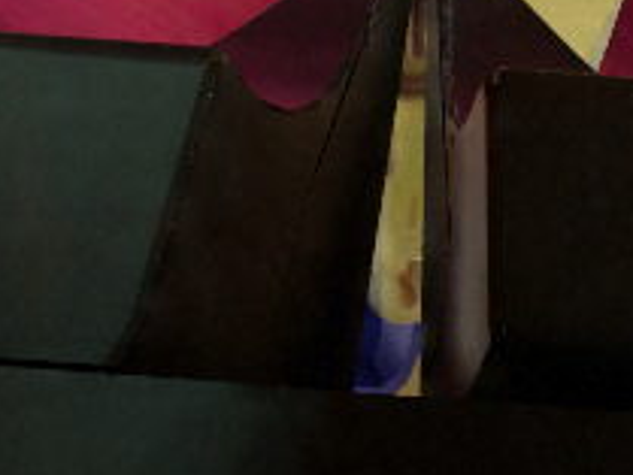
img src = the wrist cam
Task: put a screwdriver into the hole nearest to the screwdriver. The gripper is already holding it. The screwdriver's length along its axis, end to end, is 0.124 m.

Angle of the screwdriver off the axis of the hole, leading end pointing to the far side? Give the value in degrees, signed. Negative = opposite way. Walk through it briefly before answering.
Leading end at (404, 286)
50 mm back along its center line: (412, 119)
If it were straight, that would be at (437, 137)
The difference has a component of 13.7 px to the far side
At about 4.81 px/mm, that's 13.7 / 4.81 = 2.8 mm
Its tail end leans asin(2.8 / 50) = 3° that way, so its leading end points to the near side
Answer: -3

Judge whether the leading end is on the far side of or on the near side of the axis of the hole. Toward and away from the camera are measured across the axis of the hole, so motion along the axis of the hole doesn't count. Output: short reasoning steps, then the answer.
Leading end at (404, 286), hole at (354, 323)
Gap along the axis ≈ 1.7 mm
Pushed straight in, it lands at (403, 290)
Its miss has a component of 42.3 px to the far side
Scale that way ≈ 5.06 px/mm
Offset = 42.3 / 5.06 = 8.4 mm
Answer: far side

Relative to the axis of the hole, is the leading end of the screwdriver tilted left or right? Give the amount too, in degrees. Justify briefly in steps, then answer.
Leading end at (404, 286)
50 mm back along its center line: (412, 119)
If it were straight, that would be at (437, 137)
The difference has a component of 27.6 px left
At about 5.55 px/mm, that's 27.6 / 5.55 = 5.0 mm
Its tail end leans asin(5.0 / 50) = 6° that way, so its leading end points right
Answer: right, 6°
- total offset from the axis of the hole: 11.9 mm
